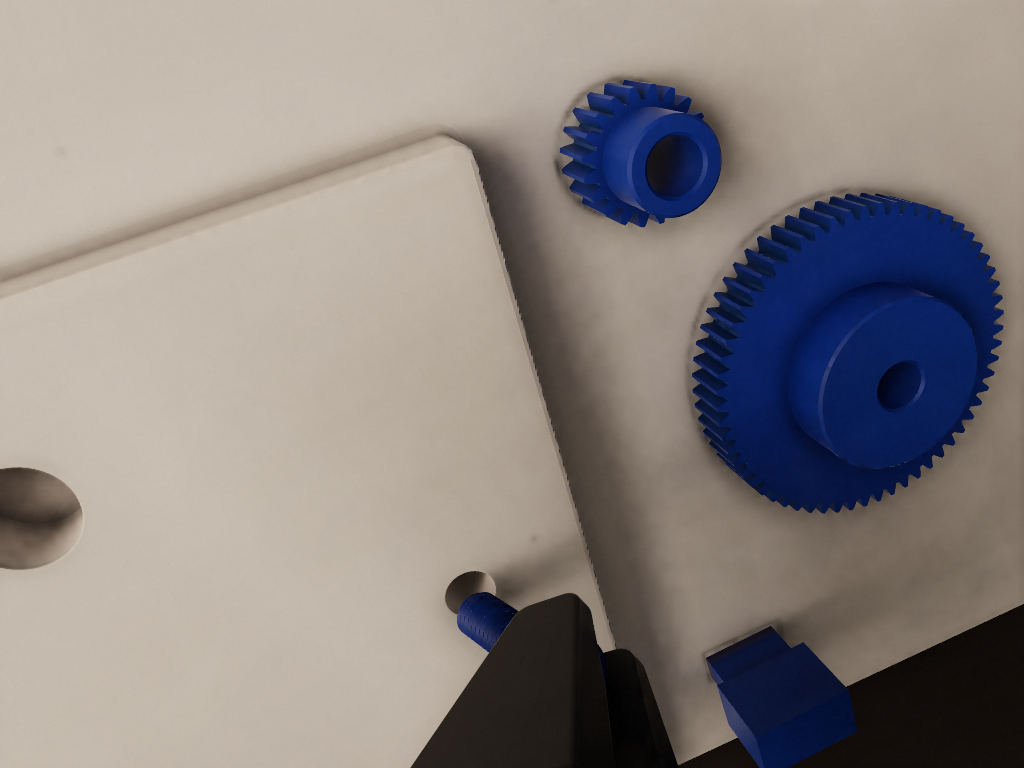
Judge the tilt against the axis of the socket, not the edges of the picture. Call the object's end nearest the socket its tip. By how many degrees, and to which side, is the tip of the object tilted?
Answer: 18.3° to the left

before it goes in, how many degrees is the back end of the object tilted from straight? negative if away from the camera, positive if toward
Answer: +4.9°
